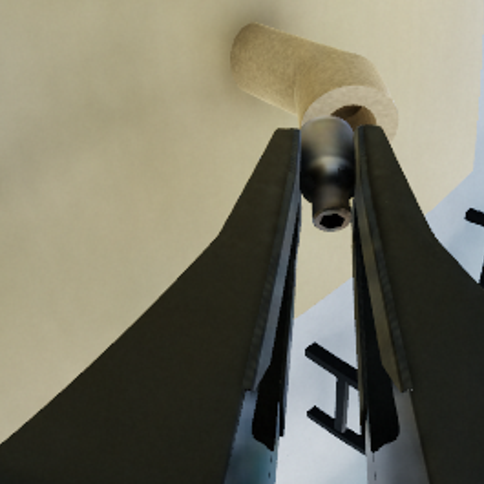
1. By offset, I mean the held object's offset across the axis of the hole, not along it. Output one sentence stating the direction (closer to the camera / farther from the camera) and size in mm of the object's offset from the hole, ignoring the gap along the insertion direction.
The object is 9.9 mm closer to the camera.
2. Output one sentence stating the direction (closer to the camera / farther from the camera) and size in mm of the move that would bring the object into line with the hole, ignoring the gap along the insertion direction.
Move it 9.9 mm farther from the camera.
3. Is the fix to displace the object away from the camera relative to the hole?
Yes
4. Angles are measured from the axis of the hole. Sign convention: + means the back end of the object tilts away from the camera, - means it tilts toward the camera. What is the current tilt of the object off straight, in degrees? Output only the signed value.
+6
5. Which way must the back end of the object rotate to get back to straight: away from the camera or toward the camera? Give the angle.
Toward the camera, 6°
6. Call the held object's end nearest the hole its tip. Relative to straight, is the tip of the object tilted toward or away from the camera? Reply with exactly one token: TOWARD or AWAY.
TOWARD
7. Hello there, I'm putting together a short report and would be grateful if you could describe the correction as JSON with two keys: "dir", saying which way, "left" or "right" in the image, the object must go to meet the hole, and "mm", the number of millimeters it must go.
{"dir": "right", "mm": 5.9}
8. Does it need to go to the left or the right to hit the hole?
right
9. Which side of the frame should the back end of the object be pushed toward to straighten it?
Right
